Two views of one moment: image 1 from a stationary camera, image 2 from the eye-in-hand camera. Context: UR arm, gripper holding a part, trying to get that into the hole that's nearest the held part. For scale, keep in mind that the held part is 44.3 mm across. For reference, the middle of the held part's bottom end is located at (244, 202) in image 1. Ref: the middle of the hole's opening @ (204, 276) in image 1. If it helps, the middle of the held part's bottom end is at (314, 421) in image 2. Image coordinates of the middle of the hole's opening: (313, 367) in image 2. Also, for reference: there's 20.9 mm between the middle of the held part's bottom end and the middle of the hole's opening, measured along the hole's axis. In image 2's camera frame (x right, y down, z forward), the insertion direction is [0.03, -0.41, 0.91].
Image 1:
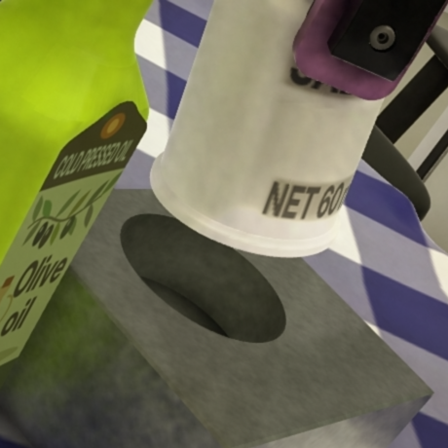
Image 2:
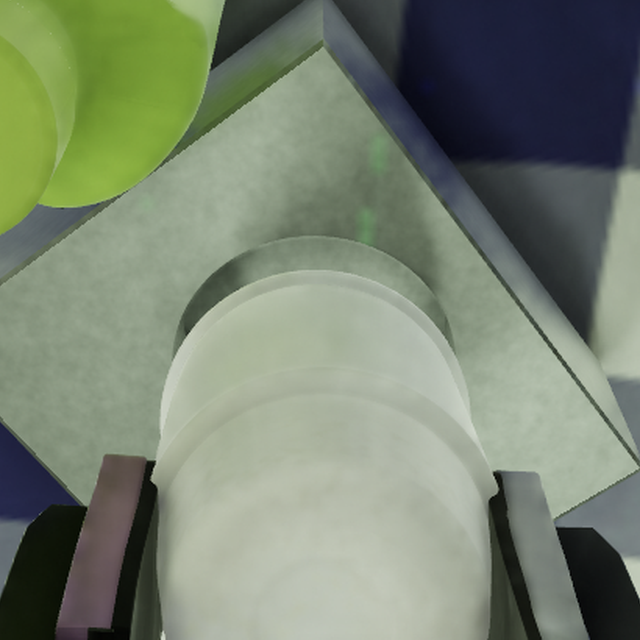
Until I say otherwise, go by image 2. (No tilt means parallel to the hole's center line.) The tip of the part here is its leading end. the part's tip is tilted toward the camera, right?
no
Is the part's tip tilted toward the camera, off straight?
No.
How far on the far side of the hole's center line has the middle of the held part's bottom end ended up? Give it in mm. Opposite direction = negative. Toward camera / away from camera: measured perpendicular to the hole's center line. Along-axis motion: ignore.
-2.2
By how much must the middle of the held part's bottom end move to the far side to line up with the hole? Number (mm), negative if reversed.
2.2
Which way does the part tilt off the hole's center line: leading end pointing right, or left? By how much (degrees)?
left, 1°
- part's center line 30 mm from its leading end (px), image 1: (288, 81)
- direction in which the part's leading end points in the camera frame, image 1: [-0.27, 0.77, 0.57]
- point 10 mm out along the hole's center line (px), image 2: (313, 398)
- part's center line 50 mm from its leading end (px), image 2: (322, 548)
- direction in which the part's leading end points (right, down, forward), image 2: [0.02, -0.18, 0.98]
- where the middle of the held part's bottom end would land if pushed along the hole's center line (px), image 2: (315, 355)
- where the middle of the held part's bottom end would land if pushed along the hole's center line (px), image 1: (196, 272)
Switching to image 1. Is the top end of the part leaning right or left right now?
Left
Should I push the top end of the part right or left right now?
Right
